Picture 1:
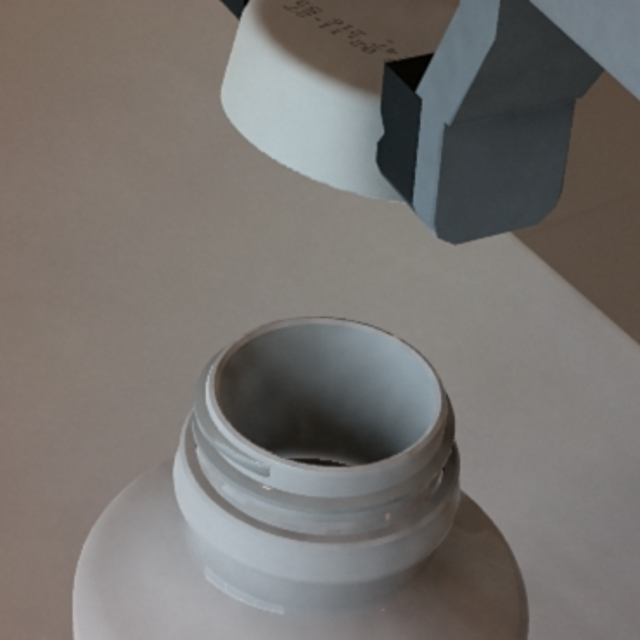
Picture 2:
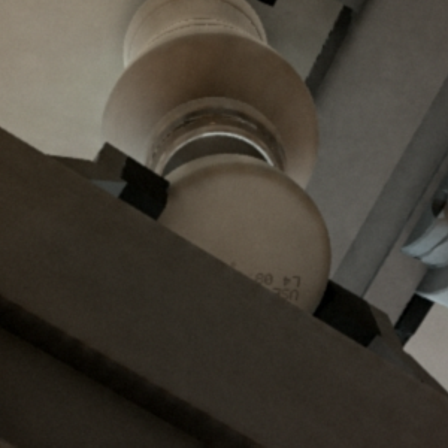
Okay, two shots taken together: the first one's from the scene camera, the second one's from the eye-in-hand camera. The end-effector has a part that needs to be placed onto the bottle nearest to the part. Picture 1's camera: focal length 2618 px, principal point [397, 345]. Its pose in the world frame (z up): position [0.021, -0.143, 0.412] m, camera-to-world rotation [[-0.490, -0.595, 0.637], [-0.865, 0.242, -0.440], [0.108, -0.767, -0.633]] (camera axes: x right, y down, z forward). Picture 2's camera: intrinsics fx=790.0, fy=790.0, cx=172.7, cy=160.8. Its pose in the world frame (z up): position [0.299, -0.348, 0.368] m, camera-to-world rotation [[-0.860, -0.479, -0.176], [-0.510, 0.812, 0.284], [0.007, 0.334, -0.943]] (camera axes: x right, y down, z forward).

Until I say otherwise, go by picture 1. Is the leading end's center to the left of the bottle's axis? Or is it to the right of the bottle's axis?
Right
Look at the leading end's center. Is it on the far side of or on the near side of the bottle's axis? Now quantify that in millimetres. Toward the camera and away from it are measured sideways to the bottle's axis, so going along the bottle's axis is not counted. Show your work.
Picture 1: leading end at [367, 130], bottle at [327, 390]
Picture 2: leading end at [225, 246], bottle at [217, 190]
Let g be the gap along the axis, d the offset away from picture 1's camera, and s the offset to the right in picture 1
s ≈ 1.0 mm
In picture 1 it looks 33.7 mm out along the axis: 0.76 g + 0.65 d = 33.7
In picture 2 it looks 11.7 mm out along the axis: 0.37 g - 0.89 d - 0.27 s = 11.7
Solving: g = 41.2 mm, d = 3.7 mm
Answer: Far side, 3.7 mm
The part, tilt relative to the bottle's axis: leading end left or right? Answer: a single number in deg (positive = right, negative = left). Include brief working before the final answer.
Leading end at [367, 130]
10 mm back along its center line: [387, 60]
If it were straight, that would be at [375, 64]
The difference has a component of 11.5 px right
At about 7.96 px/mm, that's 11.5 / 7.96 = 1.4 mm
Its rear end leans asin(1.4 / 10) = 8° that way, so its leading end points left
Answer: -8
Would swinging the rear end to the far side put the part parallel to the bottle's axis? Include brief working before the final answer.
Leading end at [367, 130]
10 mm back along its center line: [387, 60]
If it were straight, that would be at [375, 64]
The difference has a component of 7.2 px to the far side
At about 4.38 px/mm, that's 7.2 / 4.38 = 1.6 mm
Its rear end leans asin(1.6 / 10) = 9° that way, so its leading end points to the near side
Answer: No
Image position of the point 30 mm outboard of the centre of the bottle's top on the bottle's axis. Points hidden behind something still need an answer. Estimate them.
[348, 215]
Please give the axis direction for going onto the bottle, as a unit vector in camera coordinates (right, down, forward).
[-0.11, 0.77, 0.63]
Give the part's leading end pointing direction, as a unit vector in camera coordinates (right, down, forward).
[-0.26, 0.83, 0.49]
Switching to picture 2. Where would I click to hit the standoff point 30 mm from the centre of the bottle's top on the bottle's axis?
[225, 240]
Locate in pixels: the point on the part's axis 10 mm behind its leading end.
[232, 259]
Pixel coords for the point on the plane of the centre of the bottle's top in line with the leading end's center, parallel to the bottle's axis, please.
[214, 176]
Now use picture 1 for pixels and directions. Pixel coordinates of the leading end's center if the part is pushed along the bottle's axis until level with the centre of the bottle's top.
[337, 373]
